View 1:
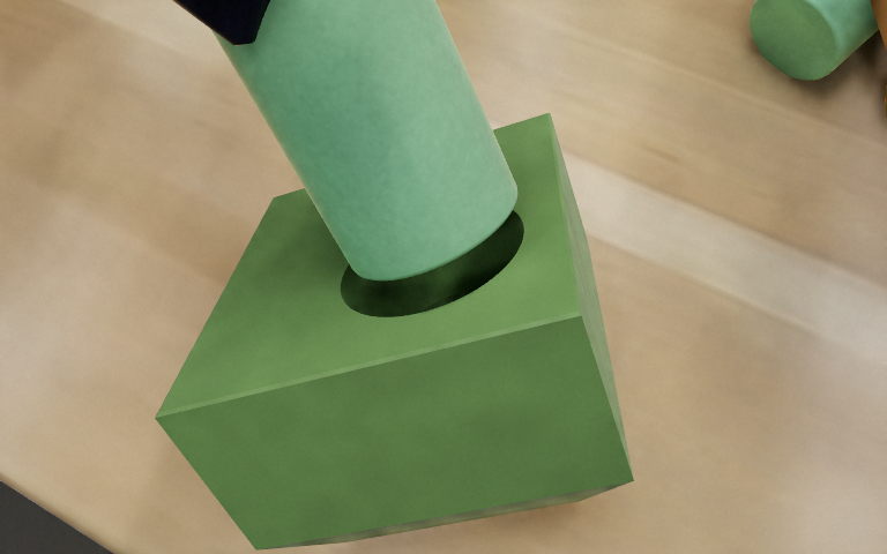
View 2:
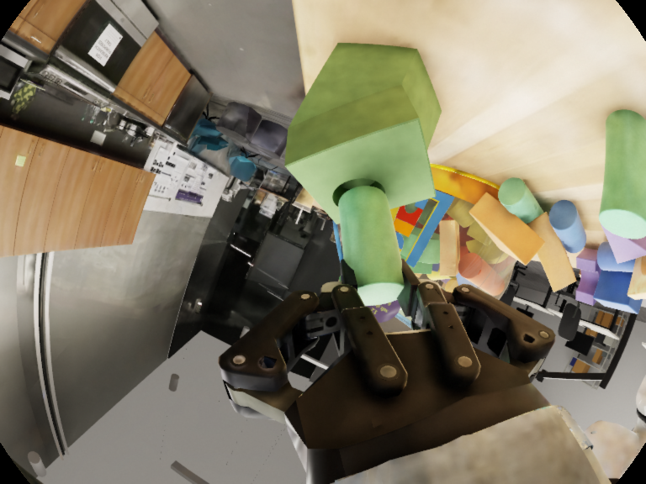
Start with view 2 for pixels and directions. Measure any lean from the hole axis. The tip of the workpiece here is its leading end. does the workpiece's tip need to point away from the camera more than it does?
no
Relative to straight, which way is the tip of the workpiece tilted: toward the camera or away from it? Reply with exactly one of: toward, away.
away
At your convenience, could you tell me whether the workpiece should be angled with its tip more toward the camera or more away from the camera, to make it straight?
Toward
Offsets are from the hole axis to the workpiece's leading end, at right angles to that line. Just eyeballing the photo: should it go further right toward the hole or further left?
It should go further left.
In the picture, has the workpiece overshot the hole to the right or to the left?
It has overshot to the right.
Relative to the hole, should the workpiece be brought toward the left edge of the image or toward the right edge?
It should be brought toward the left edge.
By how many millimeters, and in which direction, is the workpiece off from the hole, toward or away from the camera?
2.1 mm away from the camera
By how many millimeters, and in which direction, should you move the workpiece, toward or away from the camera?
2.1 mm toward the camera
